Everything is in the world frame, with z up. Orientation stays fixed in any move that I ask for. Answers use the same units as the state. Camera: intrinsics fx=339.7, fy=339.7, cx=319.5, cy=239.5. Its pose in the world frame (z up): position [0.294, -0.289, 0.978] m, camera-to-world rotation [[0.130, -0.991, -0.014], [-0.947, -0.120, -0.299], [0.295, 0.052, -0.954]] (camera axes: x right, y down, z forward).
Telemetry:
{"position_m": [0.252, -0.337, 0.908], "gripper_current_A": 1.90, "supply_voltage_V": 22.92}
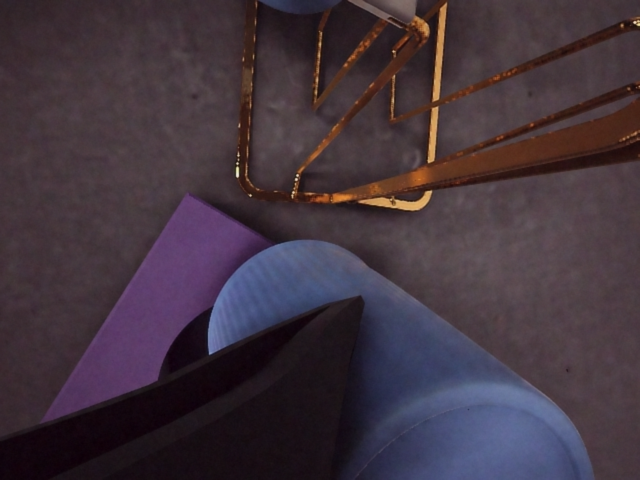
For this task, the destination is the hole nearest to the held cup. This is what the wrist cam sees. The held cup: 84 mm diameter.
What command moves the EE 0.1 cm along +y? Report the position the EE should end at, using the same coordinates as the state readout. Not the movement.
[0.252, -0.336, 0.908]
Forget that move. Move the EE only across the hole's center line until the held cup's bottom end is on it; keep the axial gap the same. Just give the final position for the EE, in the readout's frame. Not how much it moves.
[0.222, -0.319, 0.908]
